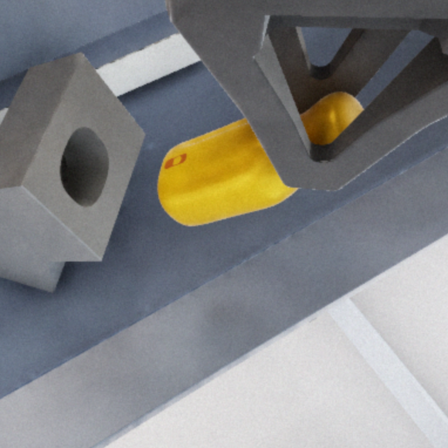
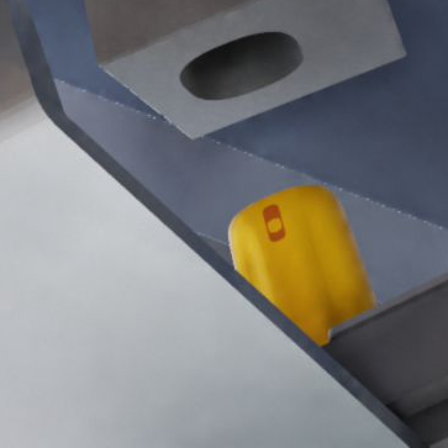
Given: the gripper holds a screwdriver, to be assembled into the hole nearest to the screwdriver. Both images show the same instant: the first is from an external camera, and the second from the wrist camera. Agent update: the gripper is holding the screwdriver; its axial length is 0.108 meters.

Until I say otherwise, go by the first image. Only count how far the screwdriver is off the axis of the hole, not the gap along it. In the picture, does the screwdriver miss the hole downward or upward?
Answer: It misses downward in the picture.

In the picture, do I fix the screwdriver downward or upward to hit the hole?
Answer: Fix it upward in the picture.

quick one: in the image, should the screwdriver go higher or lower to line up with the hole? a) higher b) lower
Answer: a

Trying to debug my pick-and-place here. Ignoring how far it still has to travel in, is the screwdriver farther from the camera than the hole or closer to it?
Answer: Farther

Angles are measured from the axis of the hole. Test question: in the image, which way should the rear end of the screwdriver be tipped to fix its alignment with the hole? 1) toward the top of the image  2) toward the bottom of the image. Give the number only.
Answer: 2

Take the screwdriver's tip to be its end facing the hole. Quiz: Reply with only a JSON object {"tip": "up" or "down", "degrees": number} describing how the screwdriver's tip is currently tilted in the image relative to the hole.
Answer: {"tip": "down", "degrees": 10}

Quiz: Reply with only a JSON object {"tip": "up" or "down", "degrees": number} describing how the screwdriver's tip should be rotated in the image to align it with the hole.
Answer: {"tip": "up", "degrees": 10}

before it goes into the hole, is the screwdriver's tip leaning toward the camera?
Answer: no

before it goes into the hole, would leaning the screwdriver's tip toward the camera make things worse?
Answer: no

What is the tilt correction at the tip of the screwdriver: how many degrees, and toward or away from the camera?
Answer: 7° toward the camera
